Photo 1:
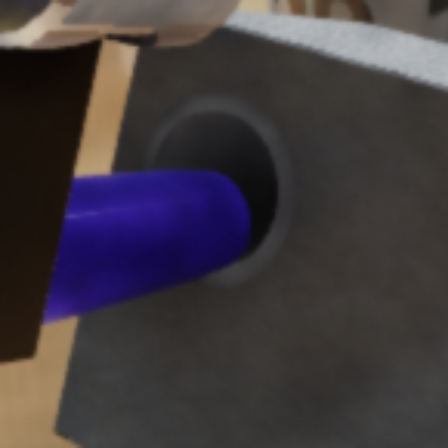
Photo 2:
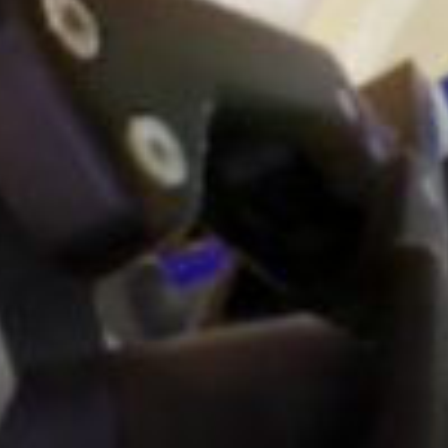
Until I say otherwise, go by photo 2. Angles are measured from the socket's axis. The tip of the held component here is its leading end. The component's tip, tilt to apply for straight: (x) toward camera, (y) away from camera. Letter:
y
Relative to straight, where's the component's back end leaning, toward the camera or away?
It's leaning away from the camera.
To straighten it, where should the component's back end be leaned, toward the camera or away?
It should be leaned toward the camera.
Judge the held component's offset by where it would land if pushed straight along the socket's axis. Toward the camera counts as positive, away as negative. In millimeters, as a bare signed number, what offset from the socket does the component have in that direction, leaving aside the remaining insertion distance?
1.8
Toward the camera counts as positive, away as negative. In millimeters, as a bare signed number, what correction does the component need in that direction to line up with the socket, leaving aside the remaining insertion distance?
-1.8
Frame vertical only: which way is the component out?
Toward the top
